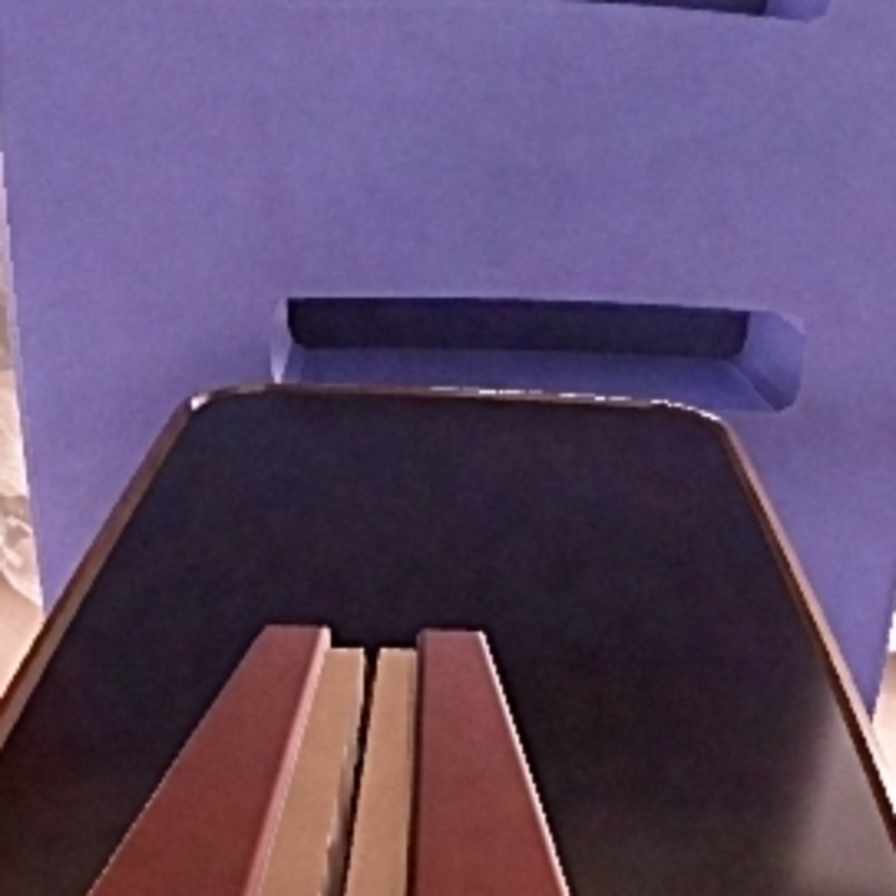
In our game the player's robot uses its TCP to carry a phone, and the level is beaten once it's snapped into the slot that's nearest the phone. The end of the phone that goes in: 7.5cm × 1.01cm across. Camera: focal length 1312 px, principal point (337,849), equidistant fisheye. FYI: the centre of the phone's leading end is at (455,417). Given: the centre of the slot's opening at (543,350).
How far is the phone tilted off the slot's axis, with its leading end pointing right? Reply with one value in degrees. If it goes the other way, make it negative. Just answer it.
4.2

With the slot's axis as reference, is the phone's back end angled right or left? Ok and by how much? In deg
left, 4.2 deg

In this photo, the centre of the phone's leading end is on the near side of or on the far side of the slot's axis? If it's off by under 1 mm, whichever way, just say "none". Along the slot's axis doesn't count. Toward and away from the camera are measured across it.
far side

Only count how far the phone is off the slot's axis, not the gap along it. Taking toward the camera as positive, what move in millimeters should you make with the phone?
1 mm

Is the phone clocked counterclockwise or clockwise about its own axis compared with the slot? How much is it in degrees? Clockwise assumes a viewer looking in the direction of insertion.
clockwise, 0.9 deg

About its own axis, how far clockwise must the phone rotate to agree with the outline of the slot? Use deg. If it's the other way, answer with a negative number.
-0.9

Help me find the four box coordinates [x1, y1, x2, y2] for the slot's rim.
[269, 298, 808, 413]

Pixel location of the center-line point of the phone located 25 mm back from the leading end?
(452,483)

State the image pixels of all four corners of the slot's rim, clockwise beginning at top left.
(269,298), (808,315), (797,413), (272,400)

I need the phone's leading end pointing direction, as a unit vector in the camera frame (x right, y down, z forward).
[0.09, -0.61, 0.78]

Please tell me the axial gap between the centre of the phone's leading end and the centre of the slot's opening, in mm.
16 mm

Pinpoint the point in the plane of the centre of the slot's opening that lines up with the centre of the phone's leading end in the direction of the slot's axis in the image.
(450,387)
